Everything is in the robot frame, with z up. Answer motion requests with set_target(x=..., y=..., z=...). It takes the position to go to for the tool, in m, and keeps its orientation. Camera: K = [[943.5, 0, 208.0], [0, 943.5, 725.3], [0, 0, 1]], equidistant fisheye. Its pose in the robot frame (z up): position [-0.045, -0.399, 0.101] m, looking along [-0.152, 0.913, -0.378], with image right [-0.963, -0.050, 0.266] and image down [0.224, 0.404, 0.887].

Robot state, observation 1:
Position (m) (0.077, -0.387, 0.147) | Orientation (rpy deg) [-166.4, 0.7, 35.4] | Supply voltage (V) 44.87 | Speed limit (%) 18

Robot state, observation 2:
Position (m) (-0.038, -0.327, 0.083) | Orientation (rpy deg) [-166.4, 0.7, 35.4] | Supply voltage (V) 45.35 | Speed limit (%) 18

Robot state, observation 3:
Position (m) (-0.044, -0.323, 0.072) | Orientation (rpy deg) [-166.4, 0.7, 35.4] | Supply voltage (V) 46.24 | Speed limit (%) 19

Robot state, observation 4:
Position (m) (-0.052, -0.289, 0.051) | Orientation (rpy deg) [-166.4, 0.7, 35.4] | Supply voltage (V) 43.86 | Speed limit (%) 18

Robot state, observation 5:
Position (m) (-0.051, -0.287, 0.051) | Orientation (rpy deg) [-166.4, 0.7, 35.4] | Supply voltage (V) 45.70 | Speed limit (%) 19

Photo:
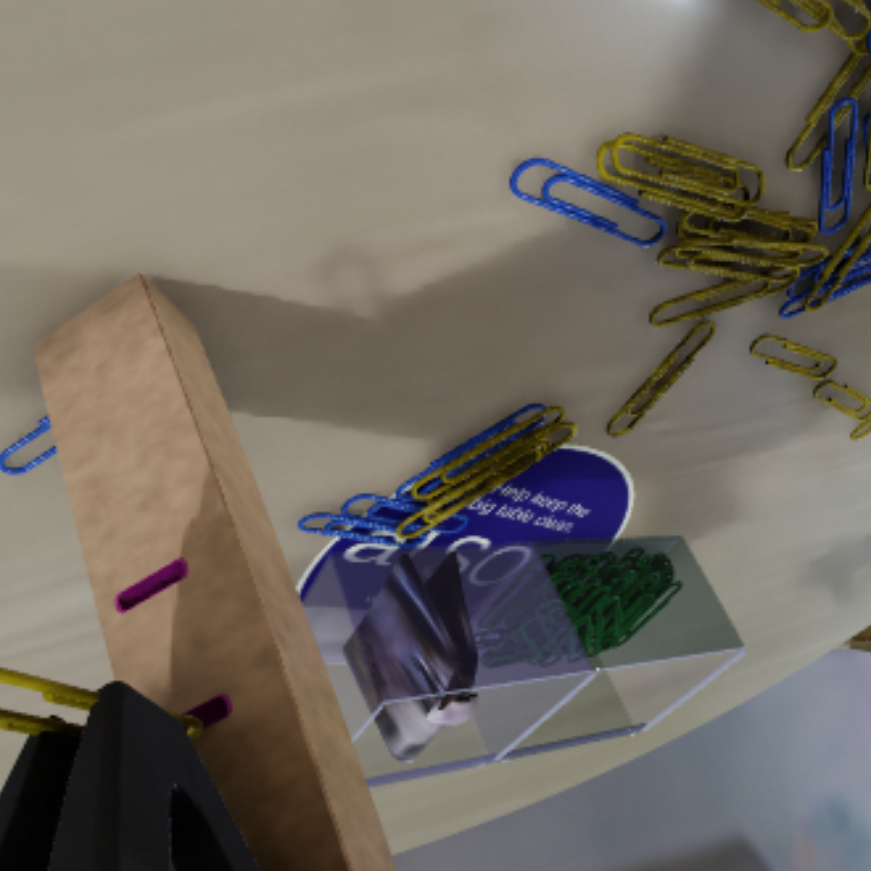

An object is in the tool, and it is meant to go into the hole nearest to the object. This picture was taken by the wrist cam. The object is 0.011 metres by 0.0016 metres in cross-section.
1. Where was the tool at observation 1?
(0.077, -0.387, 0.147)

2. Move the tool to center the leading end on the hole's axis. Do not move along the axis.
set_target(x=-0.052, y=-0.288, z=0.049)
